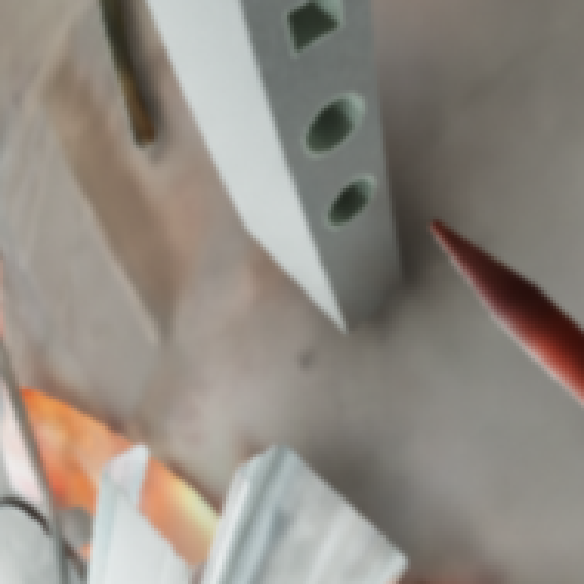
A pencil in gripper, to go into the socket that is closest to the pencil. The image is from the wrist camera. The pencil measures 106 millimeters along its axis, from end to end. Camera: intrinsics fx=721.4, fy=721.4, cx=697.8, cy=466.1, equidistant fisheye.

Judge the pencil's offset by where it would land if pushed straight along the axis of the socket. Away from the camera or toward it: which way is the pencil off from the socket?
toward
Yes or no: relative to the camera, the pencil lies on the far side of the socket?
No
